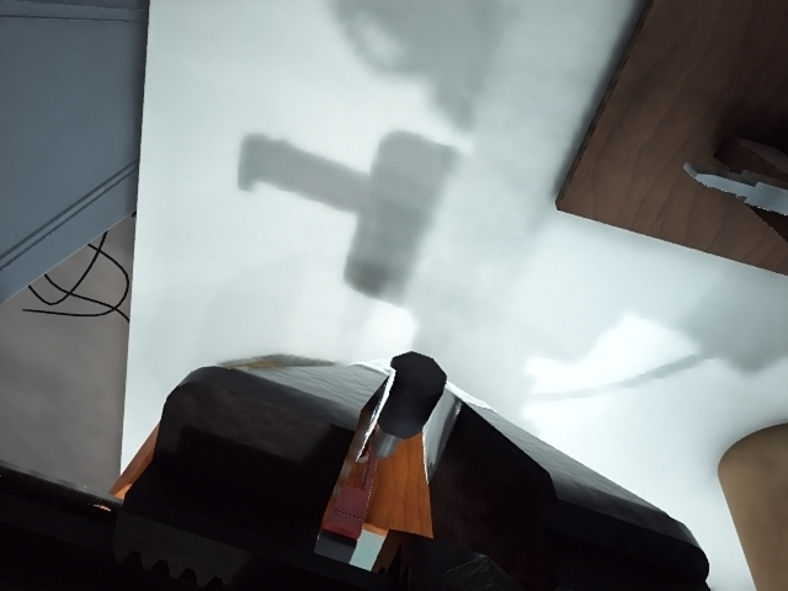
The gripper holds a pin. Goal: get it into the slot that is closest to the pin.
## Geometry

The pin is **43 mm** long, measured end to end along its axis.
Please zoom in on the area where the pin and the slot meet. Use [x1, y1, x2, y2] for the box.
[300, 370, 480, 550]
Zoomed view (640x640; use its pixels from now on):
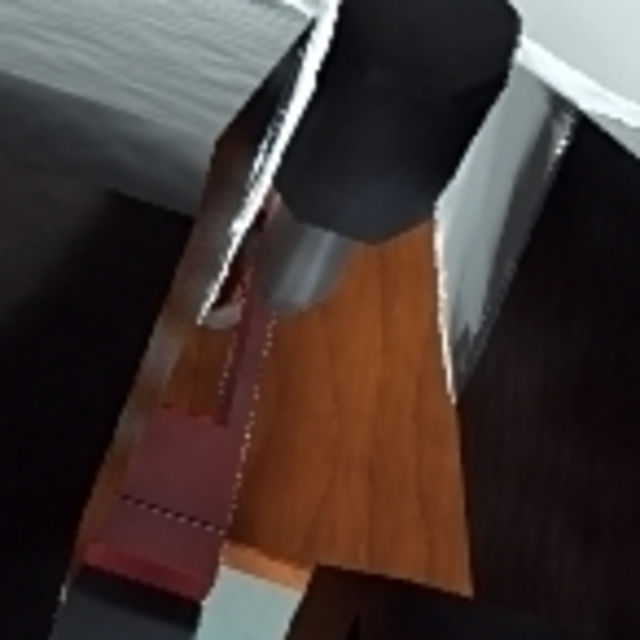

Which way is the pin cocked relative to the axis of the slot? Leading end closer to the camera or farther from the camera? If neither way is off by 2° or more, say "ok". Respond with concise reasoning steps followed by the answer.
If it were straight, the pin would be seen about 40° from end-on
It's seen about 35° from end-on
Its back end leans 40 - 35 = 5° closer to the camera, so its leading end points farther from the camera
Answer: farther

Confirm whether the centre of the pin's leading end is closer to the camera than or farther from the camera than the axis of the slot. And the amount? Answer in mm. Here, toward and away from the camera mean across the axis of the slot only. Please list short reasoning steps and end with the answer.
Leading end at (280, 292), slot at (197, 297)
Gap along the axis ≈ 9.1 mm
Pushed straight in, it lands at (253, 348)
Its miss has a component of 20.6 px closer to the camera
Scale that way ≈ 8.37 px/mm
Offset = 20.6 / 8.37 = 2.5 mm
Answer: 2.5 mm closer

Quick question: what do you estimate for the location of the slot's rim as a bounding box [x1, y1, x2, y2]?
[118, 188, 268, 419]

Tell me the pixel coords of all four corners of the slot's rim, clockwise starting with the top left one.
(176, 188), (268, 219), (222, 419), (118, 385)

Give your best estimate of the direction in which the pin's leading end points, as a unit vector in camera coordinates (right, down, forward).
[-0.29, 0.73, 0.62]

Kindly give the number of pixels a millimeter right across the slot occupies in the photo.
10.1

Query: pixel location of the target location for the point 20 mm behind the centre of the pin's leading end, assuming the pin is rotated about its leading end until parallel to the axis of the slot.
(346, 158)
